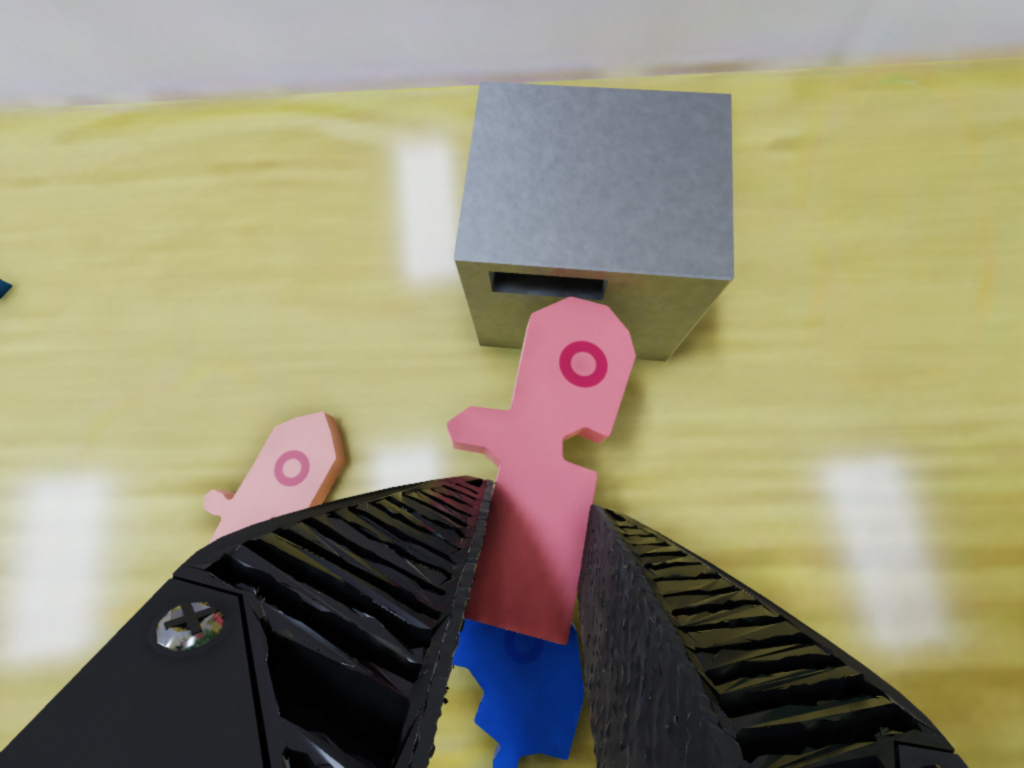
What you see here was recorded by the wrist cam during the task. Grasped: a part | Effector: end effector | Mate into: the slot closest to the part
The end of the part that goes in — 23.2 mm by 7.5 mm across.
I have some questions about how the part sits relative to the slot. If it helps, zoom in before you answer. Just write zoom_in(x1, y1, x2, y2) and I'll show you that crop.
zoom_in(380, 258, 890, 768)
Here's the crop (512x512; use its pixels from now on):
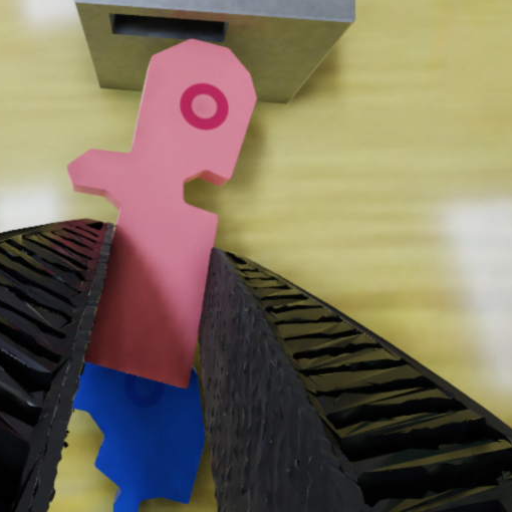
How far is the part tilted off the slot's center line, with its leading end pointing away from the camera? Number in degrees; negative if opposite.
4
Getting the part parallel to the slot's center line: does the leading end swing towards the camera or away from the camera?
Towards
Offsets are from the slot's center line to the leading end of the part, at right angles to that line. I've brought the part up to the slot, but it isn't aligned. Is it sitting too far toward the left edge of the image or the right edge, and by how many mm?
The right edge, 9.0 mm
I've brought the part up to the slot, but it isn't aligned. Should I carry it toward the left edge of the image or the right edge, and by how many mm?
The left edge, 9.0 mm
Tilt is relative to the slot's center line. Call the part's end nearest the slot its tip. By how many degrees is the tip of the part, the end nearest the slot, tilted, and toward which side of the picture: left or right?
9° to the right
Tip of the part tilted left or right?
Right
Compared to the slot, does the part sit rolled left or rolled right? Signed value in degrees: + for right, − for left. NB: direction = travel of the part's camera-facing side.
8
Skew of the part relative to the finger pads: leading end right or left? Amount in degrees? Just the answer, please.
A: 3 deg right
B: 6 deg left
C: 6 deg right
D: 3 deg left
A
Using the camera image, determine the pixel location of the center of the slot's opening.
[168, 28]
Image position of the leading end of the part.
[207, 50]
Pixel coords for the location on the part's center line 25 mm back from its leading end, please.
[181, 157]
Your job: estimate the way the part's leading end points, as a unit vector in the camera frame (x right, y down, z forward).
[0.26, -0.91, 0.31]
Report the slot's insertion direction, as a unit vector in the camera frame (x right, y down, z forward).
[0.10, -0.96, 0.27]
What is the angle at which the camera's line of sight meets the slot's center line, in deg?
63
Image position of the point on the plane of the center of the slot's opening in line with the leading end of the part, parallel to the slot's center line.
[208, 31]
